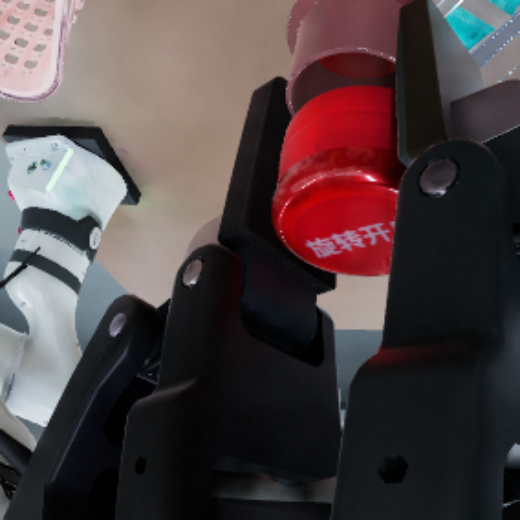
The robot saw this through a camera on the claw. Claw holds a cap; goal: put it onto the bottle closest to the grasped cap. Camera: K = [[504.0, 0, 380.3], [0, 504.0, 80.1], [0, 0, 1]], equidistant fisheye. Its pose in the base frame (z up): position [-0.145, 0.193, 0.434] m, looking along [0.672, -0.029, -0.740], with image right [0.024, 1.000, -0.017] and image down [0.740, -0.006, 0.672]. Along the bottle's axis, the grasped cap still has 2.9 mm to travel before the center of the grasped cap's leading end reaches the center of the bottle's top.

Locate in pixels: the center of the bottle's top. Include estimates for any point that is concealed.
(355, 103)
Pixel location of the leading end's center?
(365, 146)
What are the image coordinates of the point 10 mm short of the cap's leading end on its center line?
(363, 190)
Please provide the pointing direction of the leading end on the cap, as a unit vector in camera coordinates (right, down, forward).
[0.01, -0.61, 0.79]
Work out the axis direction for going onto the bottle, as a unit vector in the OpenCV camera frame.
[0.02, -0.67, 0.74]
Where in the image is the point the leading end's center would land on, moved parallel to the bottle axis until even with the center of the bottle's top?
(366, 134)
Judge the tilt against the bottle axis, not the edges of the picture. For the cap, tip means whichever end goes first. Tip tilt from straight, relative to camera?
4.6° away from the camera.
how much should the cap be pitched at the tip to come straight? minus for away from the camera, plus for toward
+4.6°
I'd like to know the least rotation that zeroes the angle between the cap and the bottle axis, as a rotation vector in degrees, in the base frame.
[1, 5, 0]
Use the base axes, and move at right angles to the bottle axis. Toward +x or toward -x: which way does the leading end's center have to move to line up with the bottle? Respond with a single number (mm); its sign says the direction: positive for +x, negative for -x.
-8
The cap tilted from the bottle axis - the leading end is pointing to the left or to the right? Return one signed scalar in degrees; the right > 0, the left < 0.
-0.1
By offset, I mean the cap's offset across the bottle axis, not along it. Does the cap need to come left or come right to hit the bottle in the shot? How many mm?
Left, 2 mm
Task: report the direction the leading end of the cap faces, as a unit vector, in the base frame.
[0.08, -0.01, -1.00]
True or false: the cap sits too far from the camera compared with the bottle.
True
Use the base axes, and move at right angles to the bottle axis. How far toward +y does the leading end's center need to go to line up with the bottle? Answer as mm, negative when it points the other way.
-2
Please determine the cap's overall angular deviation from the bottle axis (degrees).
4.6
